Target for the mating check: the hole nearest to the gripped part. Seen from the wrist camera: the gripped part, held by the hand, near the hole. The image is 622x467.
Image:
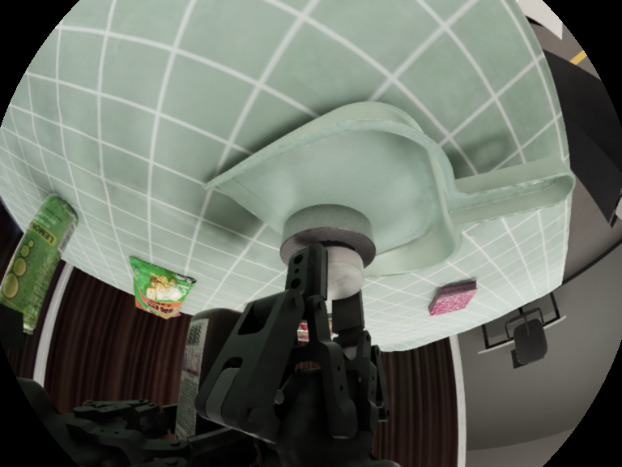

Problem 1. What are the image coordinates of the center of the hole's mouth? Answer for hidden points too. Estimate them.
(328, 257)
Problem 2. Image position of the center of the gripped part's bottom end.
(333, 266)
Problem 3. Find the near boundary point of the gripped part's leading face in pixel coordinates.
(332, 245)
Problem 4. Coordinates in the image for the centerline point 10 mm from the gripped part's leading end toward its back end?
(333, 277)
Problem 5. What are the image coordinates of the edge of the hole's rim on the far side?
(328, 271)
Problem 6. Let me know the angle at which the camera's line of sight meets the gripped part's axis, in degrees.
52
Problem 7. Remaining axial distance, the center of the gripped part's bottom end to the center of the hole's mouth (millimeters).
7.2 mm
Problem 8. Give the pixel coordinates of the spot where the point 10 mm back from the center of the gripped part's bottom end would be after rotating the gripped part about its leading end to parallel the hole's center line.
(333, 279)
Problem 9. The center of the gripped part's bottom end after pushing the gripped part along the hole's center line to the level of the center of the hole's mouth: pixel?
(332, 257)
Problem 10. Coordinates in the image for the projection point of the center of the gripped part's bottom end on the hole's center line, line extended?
(328, 266)
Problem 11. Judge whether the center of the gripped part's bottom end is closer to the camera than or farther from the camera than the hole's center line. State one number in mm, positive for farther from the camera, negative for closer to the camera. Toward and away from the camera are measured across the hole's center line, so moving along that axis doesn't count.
-0.3
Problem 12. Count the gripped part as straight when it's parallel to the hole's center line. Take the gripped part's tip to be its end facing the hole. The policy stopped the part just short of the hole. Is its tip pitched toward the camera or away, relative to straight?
Its tip is pitched away from the camera.
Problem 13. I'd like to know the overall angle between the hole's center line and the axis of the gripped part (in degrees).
9
